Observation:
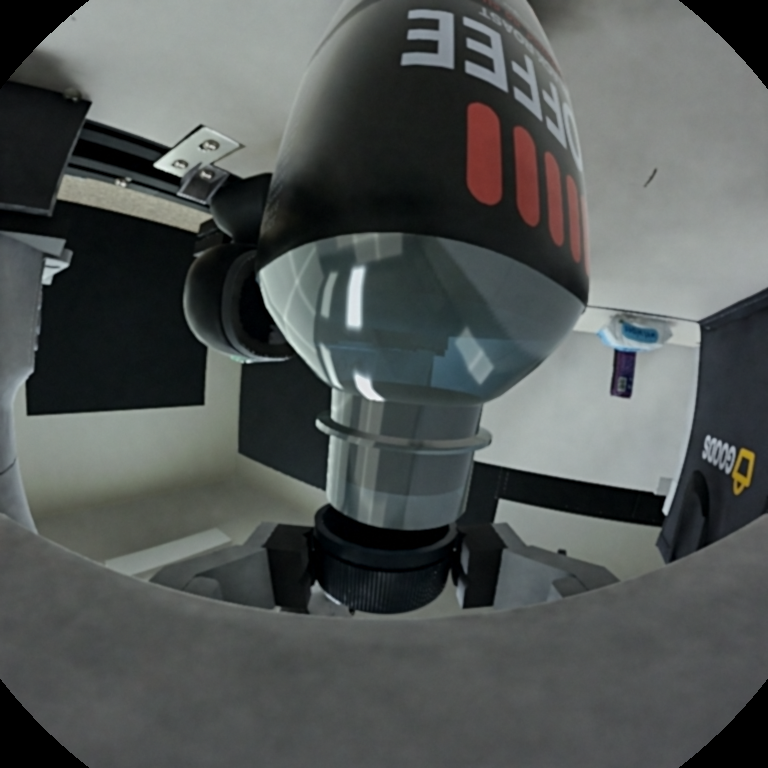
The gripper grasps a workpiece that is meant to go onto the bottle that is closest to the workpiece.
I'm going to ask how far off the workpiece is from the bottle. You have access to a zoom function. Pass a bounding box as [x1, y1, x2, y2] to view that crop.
[220, 380, 470, 630]
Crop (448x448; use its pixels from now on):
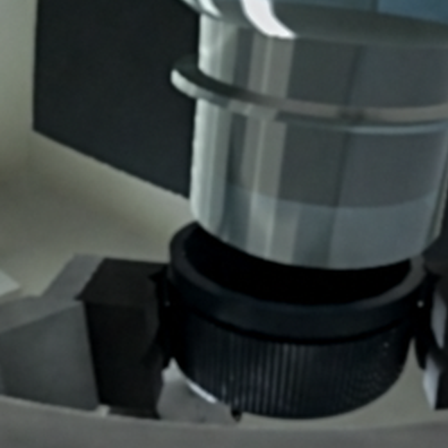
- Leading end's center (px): [297, 250]
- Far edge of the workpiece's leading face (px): [304, 208]
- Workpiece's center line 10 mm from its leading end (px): [292, 306]
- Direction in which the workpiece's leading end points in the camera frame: [0.08, -1.00, -0.01]
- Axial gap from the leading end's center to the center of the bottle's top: 11.7 mm
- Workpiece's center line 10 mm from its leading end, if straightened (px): [290, 304]
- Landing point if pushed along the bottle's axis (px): [306, 180]

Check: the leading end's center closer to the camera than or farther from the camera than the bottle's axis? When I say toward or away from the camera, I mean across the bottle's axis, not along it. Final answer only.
Farther

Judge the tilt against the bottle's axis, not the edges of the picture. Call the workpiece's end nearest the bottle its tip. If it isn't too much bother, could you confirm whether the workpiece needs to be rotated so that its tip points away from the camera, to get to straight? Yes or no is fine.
No

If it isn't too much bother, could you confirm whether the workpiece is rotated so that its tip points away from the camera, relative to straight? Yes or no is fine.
Yes

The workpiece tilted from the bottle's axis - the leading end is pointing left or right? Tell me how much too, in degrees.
1.6° left

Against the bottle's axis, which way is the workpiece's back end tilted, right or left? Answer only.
Right

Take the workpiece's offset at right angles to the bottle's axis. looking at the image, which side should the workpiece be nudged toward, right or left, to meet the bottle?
right

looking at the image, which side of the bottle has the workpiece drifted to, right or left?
left
